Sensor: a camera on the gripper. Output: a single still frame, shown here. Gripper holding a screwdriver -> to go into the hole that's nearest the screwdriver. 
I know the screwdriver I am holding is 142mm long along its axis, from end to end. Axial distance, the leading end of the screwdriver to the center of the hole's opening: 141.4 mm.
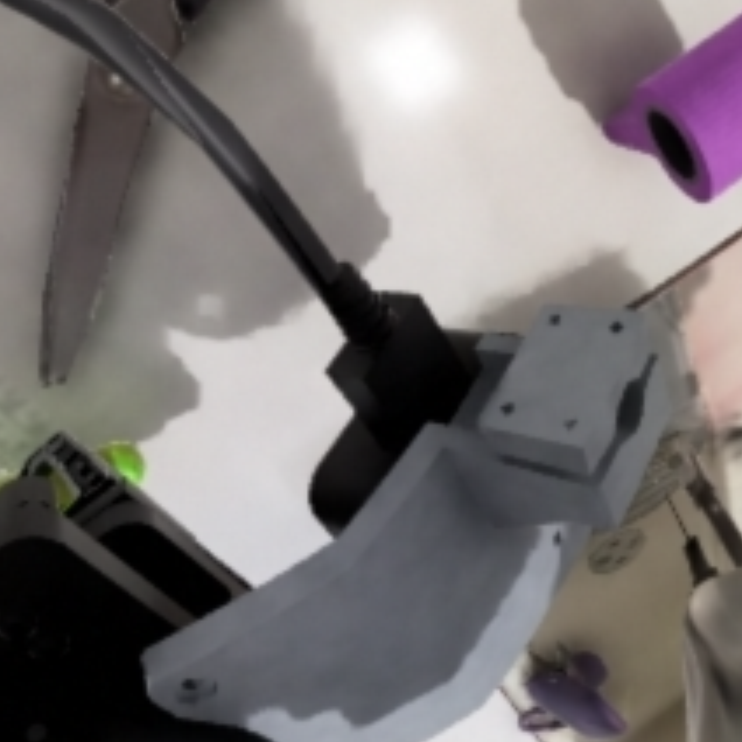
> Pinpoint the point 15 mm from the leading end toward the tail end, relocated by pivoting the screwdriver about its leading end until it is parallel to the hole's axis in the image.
[89, 487]
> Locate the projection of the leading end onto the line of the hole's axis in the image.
[133, 475]
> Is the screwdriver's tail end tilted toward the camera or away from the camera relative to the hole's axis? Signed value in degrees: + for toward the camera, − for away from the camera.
-15.1
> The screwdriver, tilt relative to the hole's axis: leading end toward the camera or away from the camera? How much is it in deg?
toward, 15.1°
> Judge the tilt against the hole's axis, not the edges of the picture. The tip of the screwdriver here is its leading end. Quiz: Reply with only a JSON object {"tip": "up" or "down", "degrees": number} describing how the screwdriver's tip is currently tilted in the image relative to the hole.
{"tip": "down", "degrees": 8.5}
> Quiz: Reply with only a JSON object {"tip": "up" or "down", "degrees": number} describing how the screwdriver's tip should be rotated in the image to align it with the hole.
{"tip": "up", "degrees": 8.5}
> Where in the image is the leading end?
[136, 461]
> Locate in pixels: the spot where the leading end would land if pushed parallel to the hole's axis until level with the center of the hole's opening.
[659, 139]
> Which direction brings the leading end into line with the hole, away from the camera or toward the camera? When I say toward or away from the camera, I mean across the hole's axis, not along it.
toward
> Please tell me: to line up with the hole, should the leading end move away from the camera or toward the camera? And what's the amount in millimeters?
toward, 4.5 mm
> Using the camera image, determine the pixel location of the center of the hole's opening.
[671, 145]
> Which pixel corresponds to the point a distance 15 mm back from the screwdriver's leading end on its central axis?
[94, 474]
